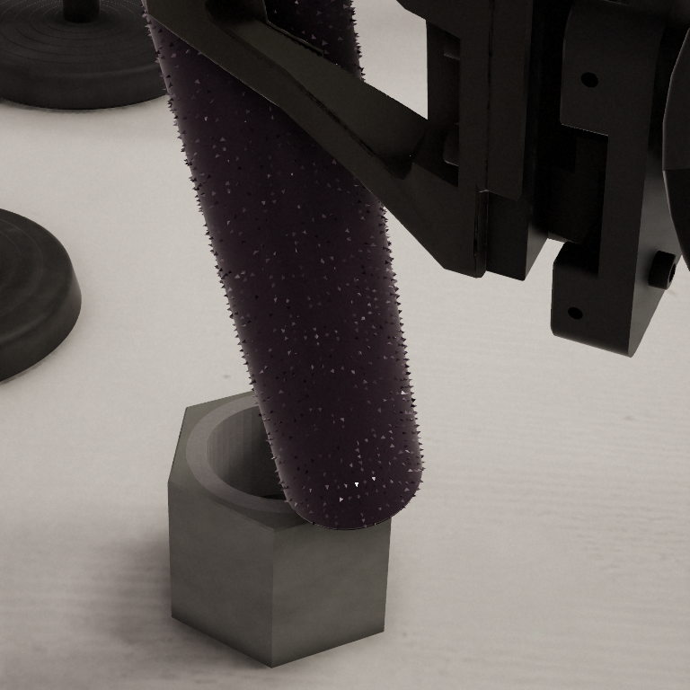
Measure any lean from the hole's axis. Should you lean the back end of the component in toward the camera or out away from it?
away
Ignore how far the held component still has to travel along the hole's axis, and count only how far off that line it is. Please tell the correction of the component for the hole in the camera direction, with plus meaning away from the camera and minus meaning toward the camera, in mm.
+21 mm
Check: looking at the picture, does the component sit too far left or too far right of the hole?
Too far right
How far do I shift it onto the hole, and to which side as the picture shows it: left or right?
17 mm to the left
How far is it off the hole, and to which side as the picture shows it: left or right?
17 mm to the right
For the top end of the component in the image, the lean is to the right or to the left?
left
